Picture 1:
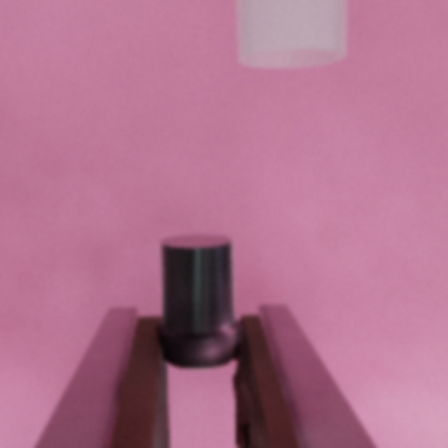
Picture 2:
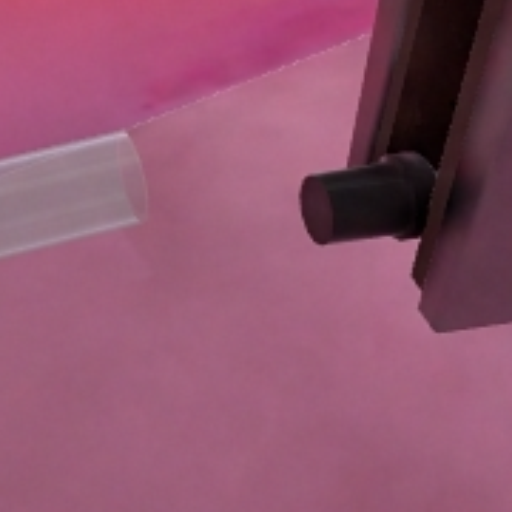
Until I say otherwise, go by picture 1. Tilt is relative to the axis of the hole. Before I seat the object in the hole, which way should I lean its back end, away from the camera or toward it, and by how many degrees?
Toward the camera, by 6.3 degrees.

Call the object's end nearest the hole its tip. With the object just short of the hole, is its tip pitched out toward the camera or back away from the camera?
Out toward the camera

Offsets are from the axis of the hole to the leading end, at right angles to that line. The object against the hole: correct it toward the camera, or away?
toward the camera

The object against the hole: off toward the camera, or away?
away

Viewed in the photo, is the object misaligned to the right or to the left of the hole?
Left
